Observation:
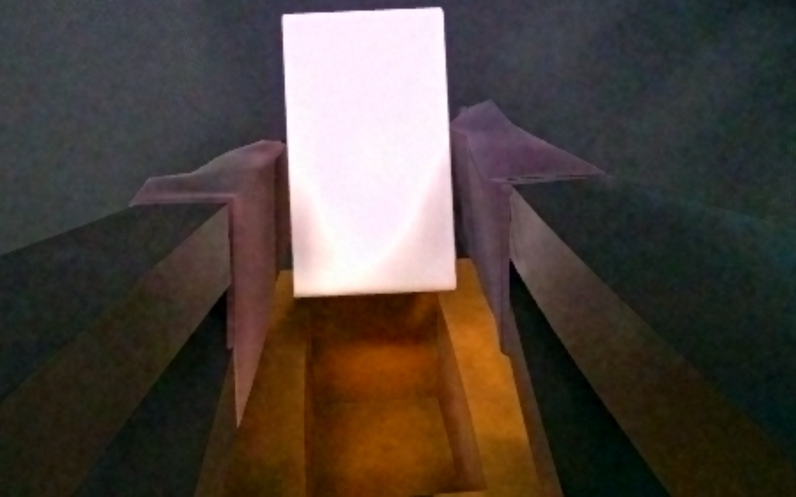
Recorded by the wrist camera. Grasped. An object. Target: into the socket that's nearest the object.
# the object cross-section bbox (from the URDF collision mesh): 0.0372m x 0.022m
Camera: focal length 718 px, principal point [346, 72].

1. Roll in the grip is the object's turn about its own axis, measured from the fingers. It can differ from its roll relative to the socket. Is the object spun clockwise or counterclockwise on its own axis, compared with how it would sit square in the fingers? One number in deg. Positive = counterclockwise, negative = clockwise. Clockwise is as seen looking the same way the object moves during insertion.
4
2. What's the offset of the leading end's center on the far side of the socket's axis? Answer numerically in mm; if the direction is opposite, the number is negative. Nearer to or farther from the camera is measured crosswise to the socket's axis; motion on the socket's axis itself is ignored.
11.9
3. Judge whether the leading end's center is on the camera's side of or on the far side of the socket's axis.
far side
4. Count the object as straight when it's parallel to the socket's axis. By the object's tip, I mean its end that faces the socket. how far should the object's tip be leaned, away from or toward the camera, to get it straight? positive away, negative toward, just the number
+22°
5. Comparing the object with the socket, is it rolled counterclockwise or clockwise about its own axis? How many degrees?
1 degree clockwise
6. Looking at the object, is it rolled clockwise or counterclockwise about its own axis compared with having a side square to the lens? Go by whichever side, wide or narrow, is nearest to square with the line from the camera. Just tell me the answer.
counterclockwise
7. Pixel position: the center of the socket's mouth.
[382, 380]
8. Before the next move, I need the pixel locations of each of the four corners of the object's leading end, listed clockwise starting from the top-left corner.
[307, 242], [424, 237], [457, 293], [293, 301]
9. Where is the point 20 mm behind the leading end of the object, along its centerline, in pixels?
[364, 134]
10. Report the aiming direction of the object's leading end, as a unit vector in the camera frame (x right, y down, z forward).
[0.04, 1.00, -0.03]
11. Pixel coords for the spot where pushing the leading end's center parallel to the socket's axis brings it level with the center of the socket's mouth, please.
[372, 325]
